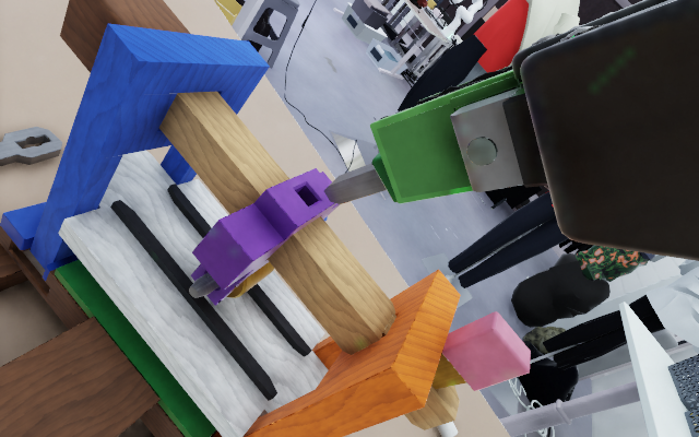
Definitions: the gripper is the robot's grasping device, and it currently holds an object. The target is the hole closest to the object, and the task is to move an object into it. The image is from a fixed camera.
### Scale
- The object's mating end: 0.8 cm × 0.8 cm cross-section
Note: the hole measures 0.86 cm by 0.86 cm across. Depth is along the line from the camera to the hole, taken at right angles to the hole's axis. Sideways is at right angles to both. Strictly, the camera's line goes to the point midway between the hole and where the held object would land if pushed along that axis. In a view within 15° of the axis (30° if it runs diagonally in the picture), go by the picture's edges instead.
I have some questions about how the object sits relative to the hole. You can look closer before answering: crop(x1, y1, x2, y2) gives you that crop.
crop(240, 100, 410, 270)
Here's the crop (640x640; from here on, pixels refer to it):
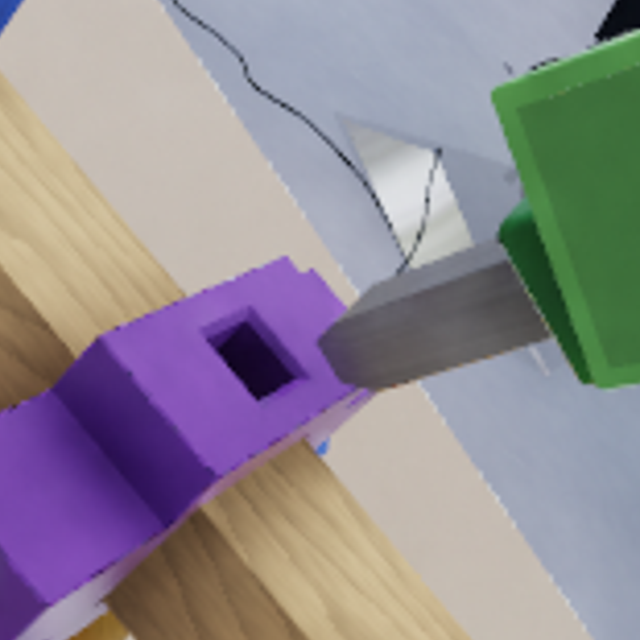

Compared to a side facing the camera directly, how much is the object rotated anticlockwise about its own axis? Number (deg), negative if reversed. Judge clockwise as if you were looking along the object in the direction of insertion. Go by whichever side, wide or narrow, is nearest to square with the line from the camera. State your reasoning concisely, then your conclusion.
Across its bottom, its midline runs from (324, 325) to (355, 375)
Square to the camera, that would run from (329, 321) to (349, 378)
So it's rolled about 19° anticlockwise
Final answer: 19

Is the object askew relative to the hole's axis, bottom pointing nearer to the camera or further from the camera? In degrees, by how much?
Further, 14°

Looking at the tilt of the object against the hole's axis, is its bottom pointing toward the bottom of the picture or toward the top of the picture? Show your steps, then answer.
Bottom at (339, 350)
20 mm back along its center line: (495, 296)
If it were straight, that would be at (475, 219)
The difference has a component of 67.1 px toward the bottom of the picture
At about 11.21 px/mm, that's 67.1 / 11.21 = 6.0 mm
Its rear end leans asin(6.0 / 20) = 17° that way, so its bottom points toward the top of the picture
Final answer: Up

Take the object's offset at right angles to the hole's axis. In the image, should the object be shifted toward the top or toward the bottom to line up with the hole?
Toward the top

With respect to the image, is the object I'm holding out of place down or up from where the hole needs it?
down

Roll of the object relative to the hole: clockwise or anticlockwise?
Anticlockwise

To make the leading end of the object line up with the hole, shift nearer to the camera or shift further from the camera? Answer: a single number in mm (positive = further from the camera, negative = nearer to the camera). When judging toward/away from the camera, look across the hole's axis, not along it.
6.1

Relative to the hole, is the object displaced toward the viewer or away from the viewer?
Toward the viewer

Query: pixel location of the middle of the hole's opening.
(256, 355)

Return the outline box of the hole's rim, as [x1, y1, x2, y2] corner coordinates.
[203, 310, 305, 402]

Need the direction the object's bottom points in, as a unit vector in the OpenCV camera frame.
[-0.73, 0.19, 0.66]

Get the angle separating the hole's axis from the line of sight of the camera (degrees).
55°

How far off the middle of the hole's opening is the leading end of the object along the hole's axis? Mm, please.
11.7 mm

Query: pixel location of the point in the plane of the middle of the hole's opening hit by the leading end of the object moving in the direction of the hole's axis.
(270, 417)
